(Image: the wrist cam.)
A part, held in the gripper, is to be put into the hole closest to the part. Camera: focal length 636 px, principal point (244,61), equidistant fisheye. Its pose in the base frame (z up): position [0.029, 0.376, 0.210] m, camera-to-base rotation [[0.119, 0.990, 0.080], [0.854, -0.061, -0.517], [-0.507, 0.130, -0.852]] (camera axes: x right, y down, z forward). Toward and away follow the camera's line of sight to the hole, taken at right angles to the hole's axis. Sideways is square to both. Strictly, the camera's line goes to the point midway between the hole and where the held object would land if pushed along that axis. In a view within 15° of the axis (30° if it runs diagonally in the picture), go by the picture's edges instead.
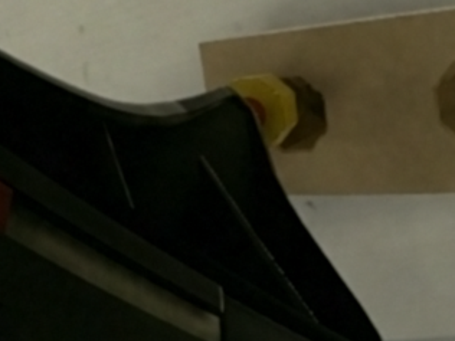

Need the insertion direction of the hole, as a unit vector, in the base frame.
[0.00, 0.00, -1.00]
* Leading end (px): (280,102)
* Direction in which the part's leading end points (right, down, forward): [0.35, -0.07, 0.93]

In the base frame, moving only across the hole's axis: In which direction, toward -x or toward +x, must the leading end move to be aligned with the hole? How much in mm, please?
5.2 mm +x
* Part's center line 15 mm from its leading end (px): (265,108)
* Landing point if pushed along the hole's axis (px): (285,100)

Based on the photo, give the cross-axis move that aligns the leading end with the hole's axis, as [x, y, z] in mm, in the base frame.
[5.2, 1.4, 0.0]

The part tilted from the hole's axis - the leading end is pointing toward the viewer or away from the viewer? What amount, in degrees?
10° away

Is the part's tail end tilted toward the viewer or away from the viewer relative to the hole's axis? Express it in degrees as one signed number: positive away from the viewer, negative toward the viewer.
-10
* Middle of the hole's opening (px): (291,115)
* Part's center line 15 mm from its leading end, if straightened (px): (257,111)
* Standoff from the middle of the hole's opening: 4.0 mm

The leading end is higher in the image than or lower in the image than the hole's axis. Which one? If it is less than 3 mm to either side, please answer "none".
Higher

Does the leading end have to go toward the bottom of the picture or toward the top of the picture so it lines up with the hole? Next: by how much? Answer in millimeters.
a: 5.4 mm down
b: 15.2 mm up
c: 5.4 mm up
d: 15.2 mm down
a
